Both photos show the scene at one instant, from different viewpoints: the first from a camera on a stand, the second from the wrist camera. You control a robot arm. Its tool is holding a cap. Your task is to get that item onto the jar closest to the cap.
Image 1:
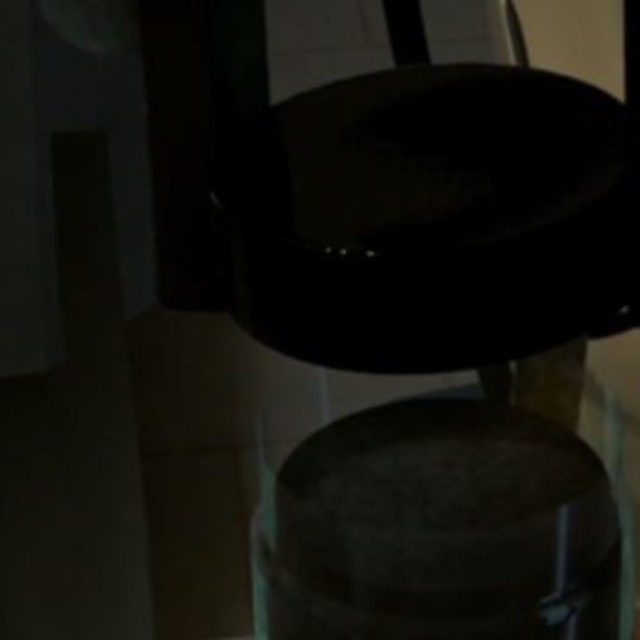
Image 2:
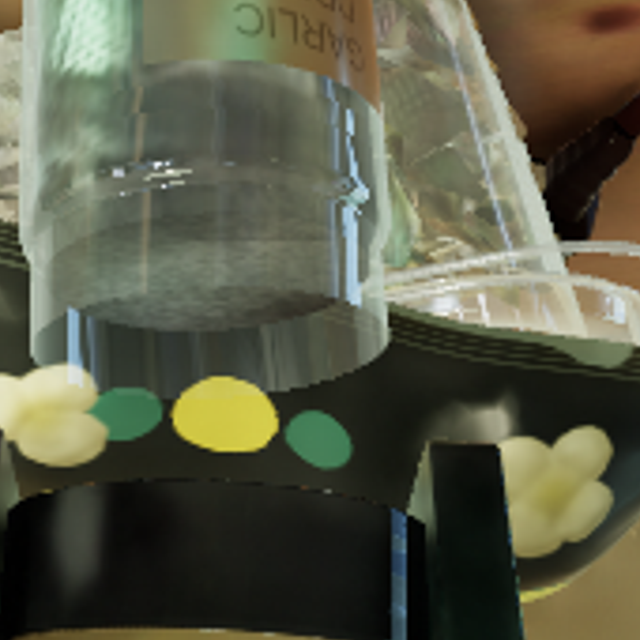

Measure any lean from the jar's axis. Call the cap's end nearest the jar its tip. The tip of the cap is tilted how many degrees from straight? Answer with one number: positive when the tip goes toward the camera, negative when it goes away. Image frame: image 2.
-2°
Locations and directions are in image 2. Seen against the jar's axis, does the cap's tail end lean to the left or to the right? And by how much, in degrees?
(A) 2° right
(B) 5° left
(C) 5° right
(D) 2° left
B
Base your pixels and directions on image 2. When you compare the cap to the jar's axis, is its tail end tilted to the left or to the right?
left
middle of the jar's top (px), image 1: [442, 489]
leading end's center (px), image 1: [438, 267]
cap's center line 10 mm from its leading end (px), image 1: [429, 179]
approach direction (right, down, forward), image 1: [-0.01, 0.81, 0.58]
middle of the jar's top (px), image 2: [207, 278]
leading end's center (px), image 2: [219, 532]
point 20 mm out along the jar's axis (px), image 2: [214, 453]
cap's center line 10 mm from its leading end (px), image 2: [214, 631]
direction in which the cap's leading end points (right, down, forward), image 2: [0.05, -0.90, 0.42]
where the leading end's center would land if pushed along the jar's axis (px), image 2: [209, 279]
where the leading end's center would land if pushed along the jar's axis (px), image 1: [443, 492]
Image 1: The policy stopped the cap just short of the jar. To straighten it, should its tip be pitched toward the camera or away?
Its tip should be pitched away from the camera.
